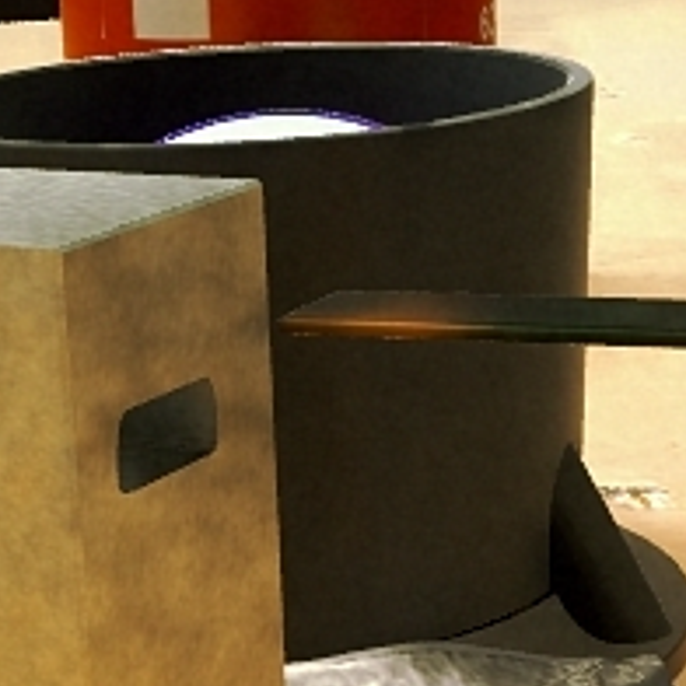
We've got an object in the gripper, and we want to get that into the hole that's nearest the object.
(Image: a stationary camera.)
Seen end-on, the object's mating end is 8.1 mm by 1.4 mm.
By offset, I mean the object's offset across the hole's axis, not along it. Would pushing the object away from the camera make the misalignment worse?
No
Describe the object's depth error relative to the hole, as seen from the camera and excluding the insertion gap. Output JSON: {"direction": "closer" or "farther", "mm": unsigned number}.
{"direction": "closer", "mm": 4.4}
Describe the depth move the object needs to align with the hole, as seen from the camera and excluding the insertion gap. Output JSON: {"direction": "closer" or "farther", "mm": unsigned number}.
{"direction": "farther", "mm": 4.4}
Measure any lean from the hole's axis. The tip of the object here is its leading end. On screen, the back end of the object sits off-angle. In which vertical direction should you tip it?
Down
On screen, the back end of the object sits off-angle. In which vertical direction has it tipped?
Up
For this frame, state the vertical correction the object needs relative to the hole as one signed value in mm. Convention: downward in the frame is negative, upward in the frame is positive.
-8.8 mm
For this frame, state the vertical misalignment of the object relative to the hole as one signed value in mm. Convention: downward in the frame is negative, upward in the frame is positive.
+8.8 mm
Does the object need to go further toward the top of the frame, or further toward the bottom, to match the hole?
Further toward the bottom
